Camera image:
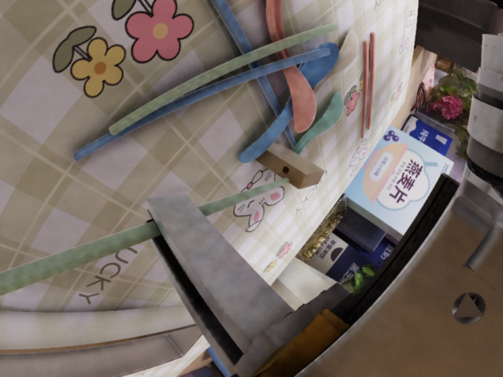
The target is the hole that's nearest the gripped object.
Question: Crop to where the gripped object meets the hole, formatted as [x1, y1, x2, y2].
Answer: [220, 140, 320, 240]
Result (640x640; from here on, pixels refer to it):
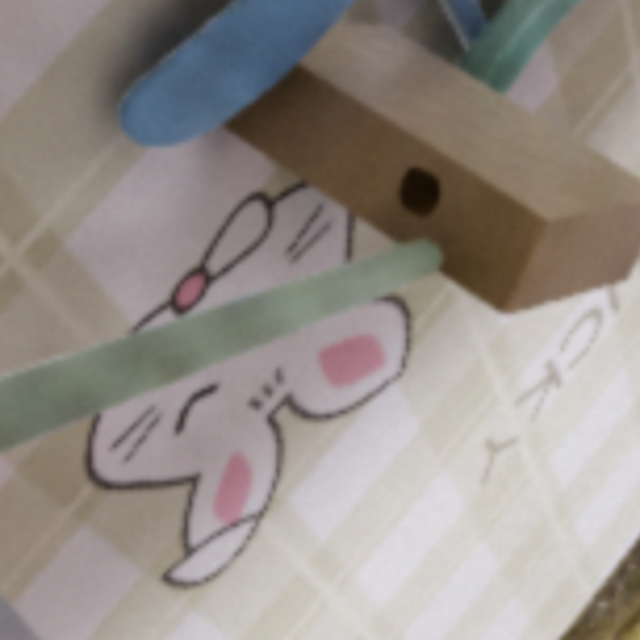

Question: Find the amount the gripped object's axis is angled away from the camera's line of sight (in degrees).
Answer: 30.5°

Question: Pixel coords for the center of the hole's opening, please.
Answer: [419, 191]

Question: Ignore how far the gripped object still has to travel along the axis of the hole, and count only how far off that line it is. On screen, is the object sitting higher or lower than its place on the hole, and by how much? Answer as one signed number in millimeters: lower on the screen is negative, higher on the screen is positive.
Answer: -9.0 mm

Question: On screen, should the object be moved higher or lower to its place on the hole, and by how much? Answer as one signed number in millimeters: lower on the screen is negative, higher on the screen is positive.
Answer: +9.0 mm

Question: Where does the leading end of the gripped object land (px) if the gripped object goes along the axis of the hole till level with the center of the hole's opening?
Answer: [437, 254]

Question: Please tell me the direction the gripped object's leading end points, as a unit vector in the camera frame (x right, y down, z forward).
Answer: [0.59, -0.20, 0.78]

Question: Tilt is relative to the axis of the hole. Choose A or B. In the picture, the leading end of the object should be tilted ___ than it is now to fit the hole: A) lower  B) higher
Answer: A

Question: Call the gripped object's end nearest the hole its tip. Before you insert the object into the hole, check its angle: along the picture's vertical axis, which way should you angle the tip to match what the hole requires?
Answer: Down

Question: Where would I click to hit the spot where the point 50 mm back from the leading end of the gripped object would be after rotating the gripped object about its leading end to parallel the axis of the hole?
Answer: [191, 307]

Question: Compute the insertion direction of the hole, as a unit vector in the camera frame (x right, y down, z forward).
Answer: [0.65, -0.14, 0.75]

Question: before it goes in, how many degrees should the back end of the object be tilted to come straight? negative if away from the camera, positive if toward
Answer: -3.5°

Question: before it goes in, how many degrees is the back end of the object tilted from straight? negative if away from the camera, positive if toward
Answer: +3.5°

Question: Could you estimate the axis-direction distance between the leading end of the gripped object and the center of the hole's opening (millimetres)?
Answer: 2.3 mm

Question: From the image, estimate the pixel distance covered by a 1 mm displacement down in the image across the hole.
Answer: 7.2

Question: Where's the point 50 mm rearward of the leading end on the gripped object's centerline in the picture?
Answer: [218, 334]

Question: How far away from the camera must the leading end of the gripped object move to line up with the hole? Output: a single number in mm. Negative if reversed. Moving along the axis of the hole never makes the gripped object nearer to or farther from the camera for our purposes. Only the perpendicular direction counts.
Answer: +1.1

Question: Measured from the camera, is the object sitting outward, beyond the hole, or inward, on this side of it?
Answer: Inward
